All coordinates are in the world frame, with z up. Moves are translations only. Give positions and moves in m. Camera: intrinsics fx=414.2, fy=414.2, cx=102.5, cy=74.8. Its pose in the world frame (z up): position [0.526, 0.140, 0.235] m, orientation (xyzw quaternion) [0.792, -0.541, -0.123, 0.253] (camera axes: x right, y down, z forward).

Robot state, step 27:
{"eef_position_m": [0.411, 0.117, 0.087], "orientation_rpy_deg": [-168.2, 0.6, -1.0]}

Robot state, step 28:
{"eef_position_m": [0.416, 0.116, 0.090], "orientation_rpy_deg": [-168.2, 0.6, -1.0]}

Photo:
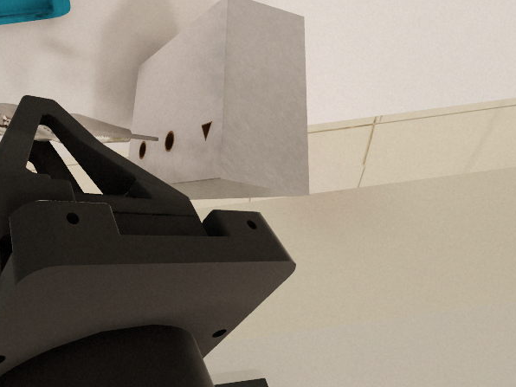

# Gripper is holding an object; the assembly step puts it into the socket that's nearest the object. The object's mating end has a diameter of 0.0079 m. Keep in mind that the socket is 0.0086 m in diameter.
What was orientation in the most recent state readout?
[-168.2, 0.6, -1.0]
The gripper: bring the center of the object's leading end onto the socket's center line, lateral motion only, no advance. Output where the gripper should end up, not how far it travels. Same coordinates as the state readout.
[0.418, 0.116, 0.093]
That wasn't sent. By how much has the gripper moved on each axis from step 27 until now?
[0.005, -0.001, 0.003]
